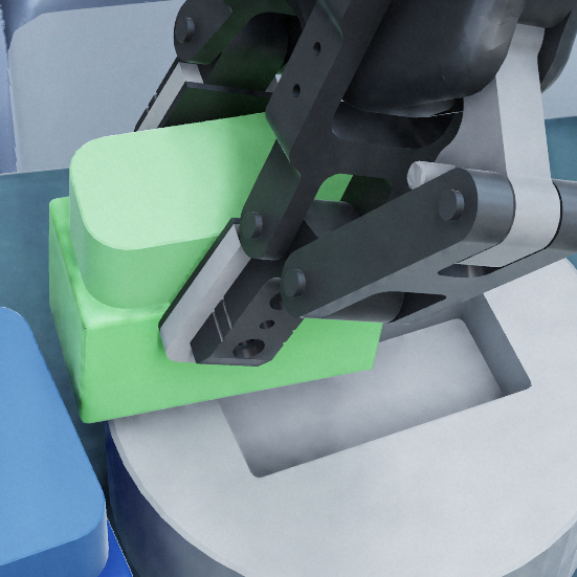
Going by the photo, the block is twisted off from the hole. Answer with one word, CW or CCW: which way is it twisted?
CW
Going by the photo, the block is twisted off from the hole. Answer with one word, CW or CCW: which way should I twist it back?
CCW
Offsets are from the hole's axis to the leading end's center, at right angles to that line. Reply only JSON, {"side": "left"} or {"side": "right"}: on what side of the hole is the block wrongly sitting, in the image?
{"side": "left"}
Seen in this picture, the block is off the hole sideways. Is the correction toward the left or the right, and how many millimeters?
Toward the right, 34.0 mm
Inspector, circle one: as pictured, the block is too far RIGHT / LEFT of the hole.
Left
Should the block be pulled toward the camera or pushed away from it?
pulled
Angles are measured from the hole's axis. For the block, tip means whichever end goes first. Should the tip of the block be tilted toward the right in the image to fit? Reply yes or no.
yes
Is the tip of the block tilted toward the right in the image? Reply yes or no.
no
